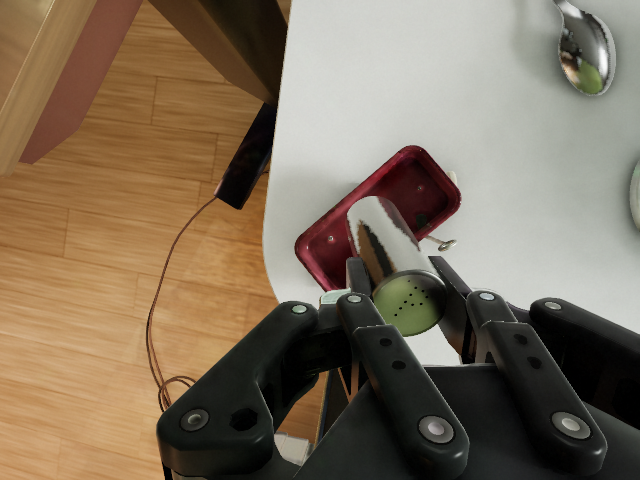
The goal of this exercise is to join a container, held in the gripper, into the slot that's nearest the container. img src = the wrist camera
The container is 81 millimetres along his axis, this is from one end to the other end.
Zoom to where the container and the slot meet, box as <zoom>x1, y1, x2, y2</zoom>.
<zoom>250, 120, 530, 400</zoom>
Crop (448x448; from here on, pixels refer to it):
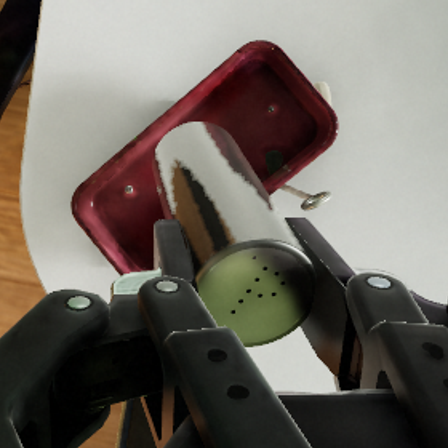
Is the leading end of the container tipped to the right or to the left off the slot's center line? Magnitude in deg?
11° left
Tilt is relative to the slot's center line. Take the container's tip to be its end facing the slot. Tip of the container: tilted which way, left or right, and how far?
11° to the left
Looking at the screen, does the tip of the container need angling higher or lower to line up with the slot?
Lower
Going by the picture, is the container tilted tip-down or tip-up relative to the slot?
tip-up
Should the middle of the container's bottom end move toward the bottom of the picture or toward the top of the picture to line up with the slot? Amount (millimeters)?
2 mm down
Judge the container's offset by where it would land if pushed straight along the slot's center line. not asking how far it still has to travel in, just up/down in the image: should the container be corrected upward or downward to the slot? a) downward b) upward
a
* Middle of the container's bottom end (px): [195, 162]
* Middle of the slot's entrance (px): [199, 167]
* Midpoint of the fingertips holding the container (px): [228, 248]
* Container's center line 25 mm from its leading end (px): [208, 192]
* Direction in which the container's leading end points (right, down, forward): [-0.05, -0.44, 0.90]
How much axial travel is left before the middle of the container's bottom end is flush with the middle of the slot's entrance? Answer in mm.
Hard to tell when looking along the axis: probably 0 to 22 mm. A look from the side would settle it.
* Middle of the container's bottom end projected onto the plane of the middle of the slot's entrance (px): [196, 162]
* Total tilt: 26°
